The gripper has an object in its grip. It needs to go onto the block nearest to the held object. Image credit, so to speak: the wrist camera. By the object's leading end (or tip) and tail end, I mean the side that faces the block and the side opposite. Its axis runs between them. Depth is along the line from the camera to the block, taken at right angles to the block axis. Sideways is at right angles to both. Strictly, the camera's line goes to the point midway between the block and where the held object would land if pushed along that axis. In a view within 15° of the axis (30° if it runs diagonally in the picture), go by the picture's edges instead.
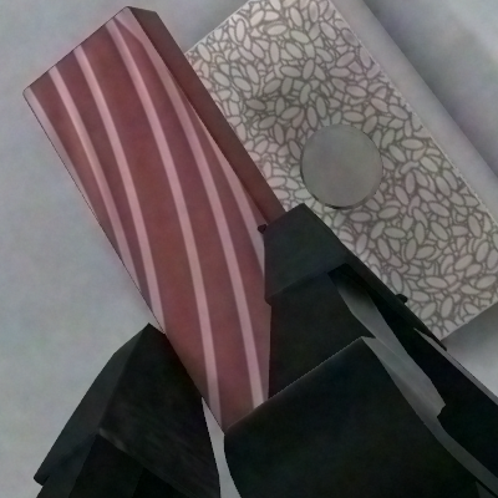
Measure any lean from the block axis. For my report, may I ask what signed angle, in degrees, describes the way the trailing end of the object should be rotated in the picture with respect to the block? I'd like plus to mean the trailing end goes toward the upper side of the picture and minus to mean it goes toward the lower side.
-9°
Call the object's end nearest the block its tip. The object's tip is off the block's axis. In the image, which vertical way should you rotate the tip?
Up
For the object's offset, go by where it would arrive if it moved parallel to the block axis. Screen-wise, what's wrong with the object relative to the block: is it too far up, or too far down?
It's too far down on the screen.
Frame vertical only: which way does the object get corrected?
Toward the top
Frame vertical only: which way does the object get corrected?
Toward the top
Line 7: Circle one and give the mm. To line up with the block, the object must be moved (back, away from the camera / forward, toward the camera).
Forward, toward the camera, 9.9 mm
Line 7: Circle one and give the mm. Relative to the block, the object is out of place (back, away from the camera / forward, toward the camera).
Back, away from the camera, 9.9 mm
